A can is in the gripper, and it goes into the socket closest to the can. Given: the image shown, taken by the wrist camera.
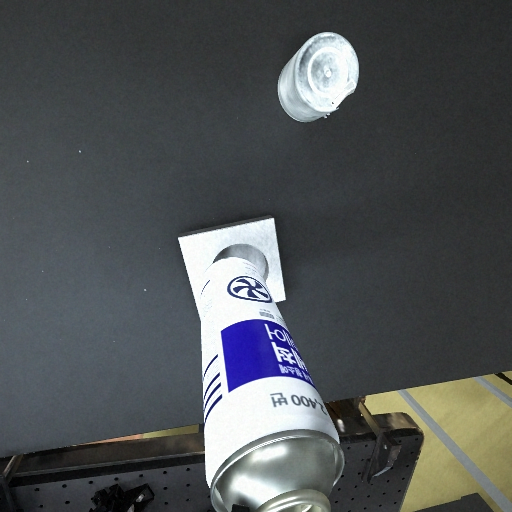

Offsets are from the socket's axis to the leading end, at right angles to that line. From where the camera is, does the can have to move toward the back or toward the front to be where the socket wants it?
back
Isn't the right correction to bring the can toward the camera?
No
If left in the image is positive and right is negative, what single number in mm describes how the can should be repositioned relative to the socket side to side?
-12.4 mm
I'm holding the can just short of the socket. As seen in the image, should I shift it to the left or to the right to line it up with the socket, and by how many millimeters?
To the right, 12.4 mm
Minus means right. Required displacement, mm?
-12.4 mm
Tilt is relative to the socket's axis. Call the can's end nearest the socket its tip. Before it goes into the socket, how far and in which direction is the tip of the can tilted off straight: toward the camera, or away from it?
6° toward the camera
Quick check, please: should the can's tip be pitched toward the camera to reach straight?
No
